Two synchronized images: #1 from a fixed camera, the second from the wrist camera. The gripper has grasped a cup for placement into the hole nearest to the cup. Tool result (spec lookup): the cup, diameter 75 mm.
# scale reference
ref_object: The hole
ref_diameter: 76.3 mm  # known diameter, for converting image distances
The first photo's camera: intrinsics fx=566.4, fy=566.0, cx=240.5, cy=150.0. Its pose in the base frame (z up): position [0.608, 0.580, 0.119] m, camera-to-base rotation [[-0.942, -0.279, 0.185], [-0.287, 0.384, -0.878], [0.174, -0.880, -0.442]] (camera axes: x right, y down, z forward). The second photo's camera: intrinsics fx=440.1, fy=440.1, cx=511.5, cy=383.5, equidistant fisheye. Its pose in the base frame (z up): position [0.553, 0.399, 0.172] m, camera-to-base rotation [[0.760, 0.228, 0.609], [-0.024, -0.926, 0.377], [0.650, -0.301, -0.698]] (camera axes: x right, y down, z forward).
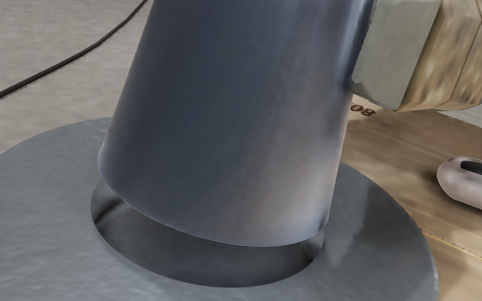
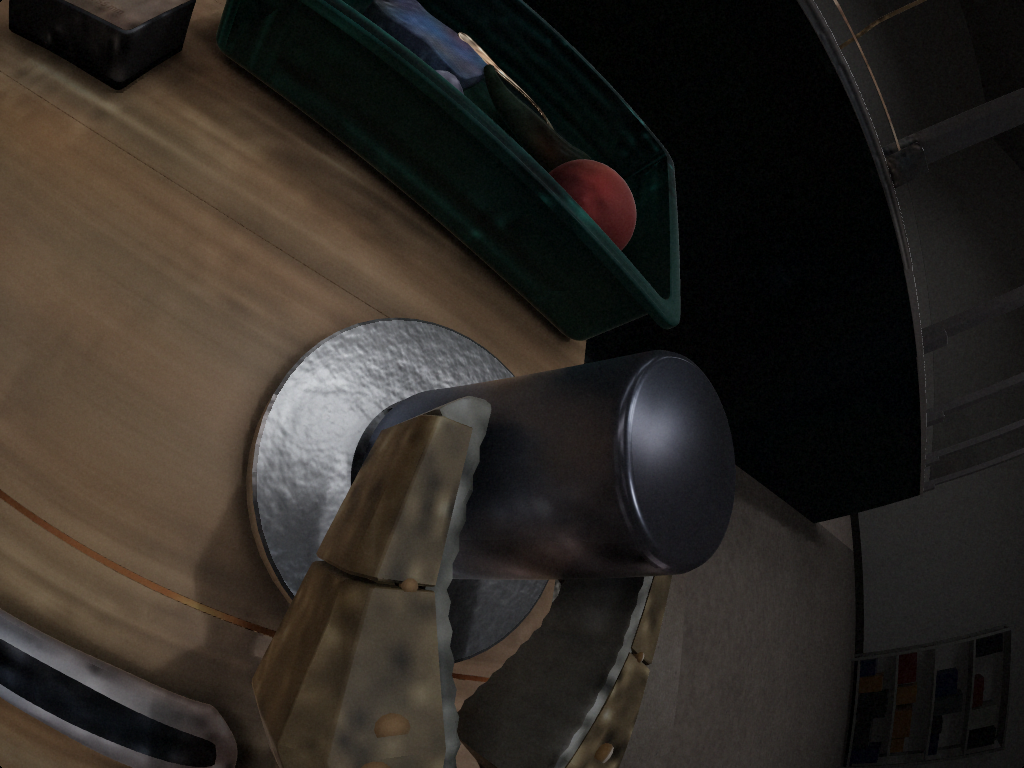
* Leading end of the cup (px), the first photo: (215, 180)
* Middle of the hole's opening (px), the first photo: (209, 208)
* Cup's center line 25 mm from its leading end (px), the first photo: (236, 108)
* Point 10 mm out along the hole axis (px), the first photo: (214, 182)
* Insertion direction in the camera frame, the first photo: [-0.17, 0.88, 0.44]
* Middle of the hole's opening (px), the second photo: (438, 486)
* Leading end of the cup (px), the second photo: (452, 483)
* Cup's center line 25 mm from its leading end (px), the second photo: (488, 481)
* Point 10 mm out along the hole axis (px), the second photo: (451, 483)
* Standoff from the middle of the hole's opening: 1.09 cm
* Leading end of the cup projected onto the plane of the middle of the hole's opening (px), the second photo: (438, 486)
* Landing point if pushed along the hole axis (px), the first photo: (210, 208)
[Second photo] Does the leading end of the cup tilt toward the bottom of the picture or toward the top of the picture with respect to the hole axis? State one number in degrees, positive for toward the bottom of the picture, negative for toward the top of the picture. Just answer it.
-4
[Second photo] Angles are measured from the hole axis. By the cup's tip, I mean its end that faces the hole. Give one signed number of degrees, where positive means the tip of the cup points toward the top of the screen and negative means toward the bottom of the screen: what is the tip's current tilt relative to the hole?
4
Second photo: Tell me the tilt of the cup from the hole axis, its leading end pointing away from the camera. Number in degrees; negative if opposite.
5
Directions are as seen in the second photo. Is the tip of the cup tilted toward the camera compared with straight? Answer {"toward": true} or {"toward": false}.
{"toward": false}
